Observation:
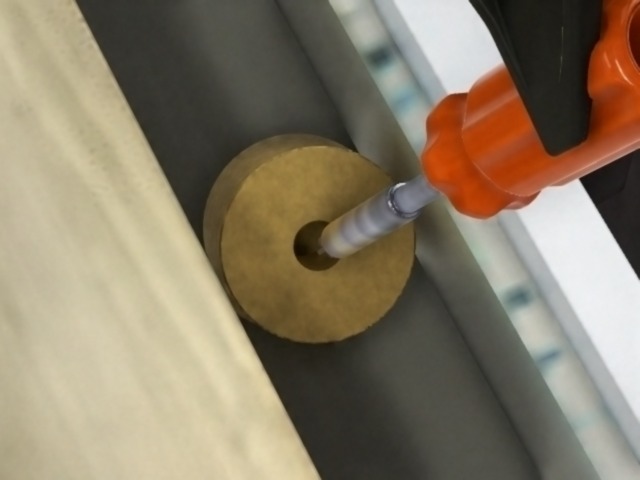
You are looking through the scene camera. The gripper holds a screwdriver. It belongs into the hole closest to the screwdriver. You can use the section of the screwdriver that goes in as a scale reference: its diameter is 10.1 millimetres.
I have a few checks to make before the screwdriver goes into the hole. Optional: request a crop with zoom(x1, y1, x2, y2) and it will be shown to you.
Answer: zoom(270, 200, 390, 320)
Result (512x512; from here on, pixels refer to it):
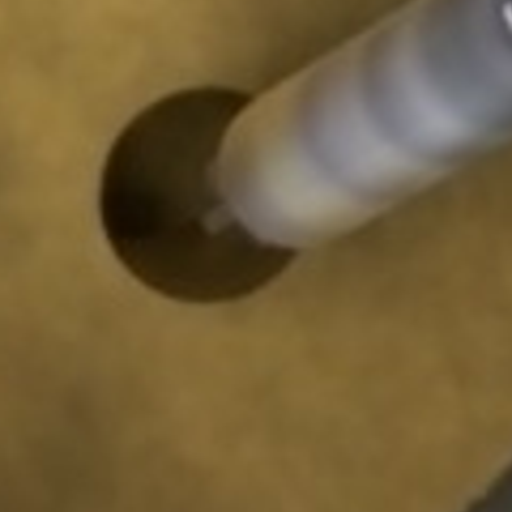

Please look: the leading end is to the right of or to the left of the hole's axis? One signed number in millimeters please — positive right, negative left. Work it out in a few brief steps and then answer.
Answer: Leading end at (218, 214), hole at (207, 195)
Gap along the axis ≈ 6.1 mm
Pushed straight in, it lands at (201, 200)
Its miss has a component of 5.6 px left
Scale that way ≈ 15.27 px/mm
Offset = 5.6 / 15.27 = 0.4 mm
So: -0.4

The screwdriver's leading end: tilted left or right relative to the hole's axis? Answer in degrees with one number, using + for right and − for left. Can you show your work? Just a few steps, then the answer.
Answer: Leading end at (218, 214)
30 mm back along its center line: (387, 115)
If it were straight, that would be at (305, 288)
The difference has a component of 89.3 px right
At about 16.26 px/mm, that's 89.3 / 16.26 = 5.5 mm
Its back end leans asin(5.5 / 30) = 11° that way, so its leading end points left
So: -11

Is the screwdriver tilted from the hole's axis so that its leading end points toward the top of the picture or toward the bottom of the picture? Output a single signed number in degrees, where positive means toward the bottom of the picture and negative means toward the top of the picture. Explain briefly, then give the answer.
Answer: Leading end at (218, 214)
30 mm back along its center line: (387, 115)
If it were straight, that would be at (305, 288)
The difference has a component of 165.3 px toward the top of the picture
At about 16.37 px/mm, that's 165.3 / 16.37 = 10.1 mm
Its back end leans asin(10.1 / 30) = 20° that way, so its leading end points toward the bottom of the picture
So: 20

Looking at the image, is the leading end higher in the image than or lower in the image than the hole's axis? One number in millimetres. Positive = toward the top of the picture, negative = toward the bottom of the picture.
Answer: -0.3

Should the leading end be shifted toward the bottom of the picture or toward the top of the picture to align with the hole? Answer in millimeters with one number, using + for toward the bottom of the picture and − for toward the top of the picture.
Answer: -0.3

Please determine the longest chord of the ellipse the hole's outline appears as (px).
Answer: 218 px

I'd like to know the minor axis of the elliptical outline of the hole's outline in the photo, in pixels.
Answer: 211 px

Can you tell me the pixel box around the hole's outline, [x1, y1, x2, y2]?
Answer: [100, 87, 314, 303]

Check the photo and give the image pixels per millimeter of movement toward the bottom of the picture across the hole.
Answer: 15.3

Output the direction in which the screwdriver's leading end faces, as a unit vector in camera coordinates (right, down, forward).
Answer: [-0.34, 0.20, 0.92]

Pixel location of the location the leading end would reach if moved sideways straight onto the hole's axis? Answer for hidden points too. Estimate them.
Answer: (224, 209)
